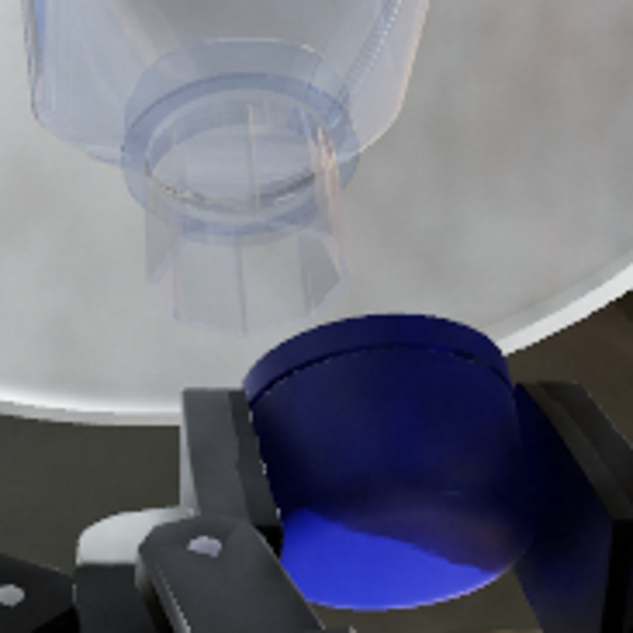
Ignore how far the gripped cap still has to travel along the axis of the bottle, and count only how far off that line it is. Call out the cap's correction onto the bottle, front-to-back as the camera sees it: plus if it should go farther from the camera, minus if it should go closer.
+3 mm
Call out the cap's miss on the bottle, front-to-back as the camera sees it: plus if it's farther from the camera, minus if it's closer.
-3 mm
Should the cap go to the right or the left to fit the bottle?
It should go to the left.
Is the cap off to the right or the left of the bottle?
It's off to the right.
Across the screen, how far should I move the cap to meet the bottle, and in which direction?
13 mm to the left
